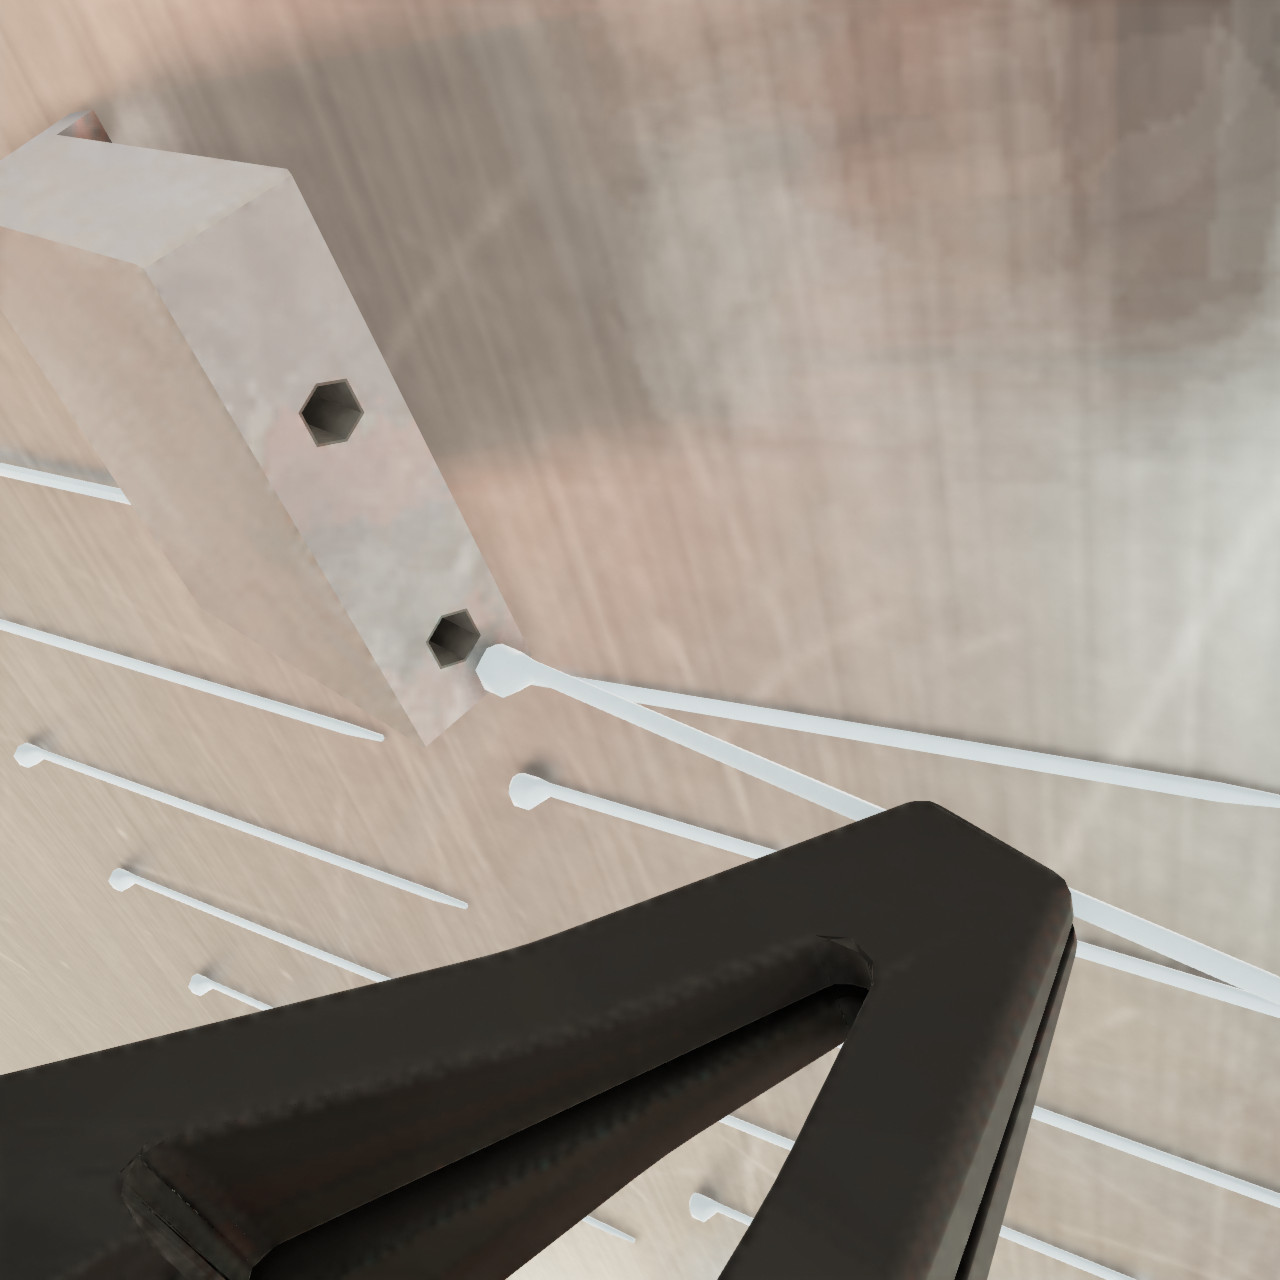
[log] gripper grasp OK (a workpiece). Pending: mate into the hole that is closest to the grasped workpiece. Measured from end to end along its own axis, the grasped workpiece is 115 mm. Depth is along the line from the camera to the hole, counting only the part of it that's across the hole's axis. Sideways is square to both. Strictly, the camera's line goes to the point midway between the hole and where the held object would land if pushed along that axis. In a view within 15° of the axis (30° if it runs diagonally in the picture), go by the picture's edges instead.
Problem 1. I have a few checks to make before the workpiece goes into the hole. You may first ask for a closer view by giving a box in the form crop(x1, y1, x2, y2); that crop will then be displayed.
crop(390, 490, 730, 830)
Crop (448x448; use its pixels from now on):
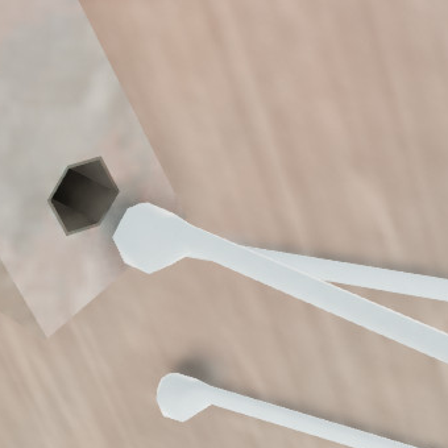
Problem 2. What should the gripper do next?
Swing the workpiece's tail end 3 degrees toward the bottom of the picture and 7 degrees nearer to the camera, pivoting on its leading end. Shift the workpiece 0.7 mm toward the top of the picture and 4.4 mm nearer to the camera. Then guide it straight in.
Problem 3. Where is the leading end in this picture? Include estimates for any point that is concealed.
(125, 227)
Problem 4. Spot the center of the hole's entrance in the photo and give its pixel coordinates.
(83, 195)
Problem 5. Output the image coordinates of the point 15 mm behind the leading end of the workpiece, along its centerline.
(273, 292)
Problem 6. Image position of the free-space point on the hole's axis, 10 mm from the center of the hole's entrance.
(165, 238)
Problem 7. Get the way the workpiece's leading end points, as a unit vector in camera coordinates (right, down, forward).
[-0.74, -0.29, 0.60]
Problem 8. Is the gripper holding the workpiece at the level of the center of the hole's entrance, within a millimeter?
yes
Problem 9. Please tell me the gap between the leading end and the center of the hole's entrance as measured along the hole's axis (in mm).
0.6
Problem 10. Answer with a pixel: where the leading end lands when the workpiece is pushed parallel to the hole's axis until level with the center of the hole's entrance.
(120, 225)
